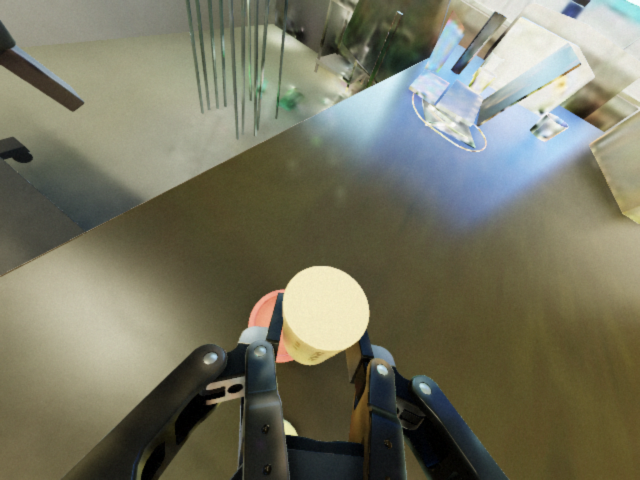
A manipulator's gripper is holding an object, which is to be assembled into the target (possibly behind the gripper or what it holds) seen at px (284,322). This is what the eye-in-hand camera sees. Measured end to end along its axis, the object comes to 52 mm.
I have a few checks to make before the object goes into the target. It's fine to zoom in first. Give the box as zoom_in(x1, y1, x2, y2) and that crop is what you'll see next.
zoom_in(230, 230, 390, 390)
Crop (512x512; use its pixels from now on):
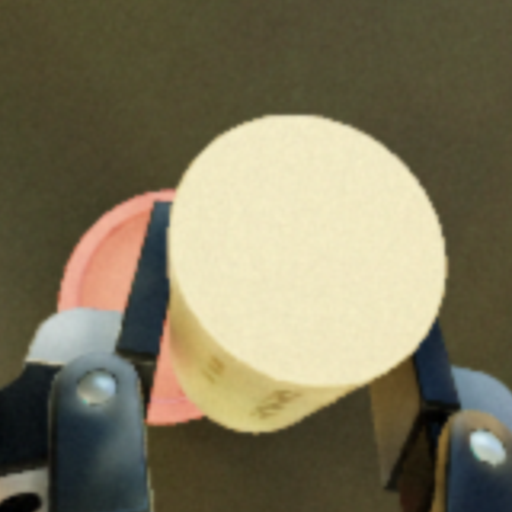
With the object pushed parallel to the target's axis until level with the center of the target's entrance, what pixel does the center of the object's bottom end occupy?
(233, 347)
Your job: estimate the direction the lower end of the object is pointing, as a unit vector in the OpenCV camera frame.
[-0.22, 0.64, 0.73]
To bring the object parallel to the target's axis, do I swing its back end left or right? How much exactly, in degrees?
right, 4°
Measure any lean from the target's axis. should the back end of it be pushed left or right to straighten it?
right
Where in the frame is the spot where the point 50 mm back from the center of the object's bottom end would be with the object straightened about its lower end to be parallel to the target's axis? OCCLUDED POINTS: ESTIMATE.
(329, 293)
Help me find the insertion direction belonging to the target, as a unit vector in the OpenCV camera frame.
[-0.28, 0.50, 0.82]
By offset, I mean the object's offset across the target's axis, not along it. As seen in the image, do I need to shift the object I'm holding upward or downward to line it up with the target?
upward
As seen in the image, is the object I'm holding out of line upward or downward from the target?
downward
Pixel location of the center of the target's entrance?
(174, 297)
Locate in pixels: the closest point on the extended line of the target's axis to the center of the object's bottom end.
(188, 279)
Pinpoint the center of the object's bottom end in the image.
(254, 335)
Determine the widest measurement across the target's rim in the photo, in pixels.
197 px
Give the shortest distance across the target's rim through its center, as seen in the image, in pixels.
184 px
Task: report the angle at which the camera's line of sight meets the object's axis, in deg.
20°
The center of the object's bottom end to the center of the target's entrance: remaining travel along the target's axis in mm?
Hard to tell from nearly end-on: roughly 5 to 25 mm. A side view would settle it.
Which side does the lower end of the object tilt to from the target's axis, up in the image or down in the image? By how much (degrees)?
down, 10°
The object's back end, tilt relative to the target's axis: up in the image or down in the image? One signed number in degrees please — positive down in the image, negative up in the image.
-10
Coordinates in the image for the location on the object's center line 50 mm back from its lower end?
(309, 238)
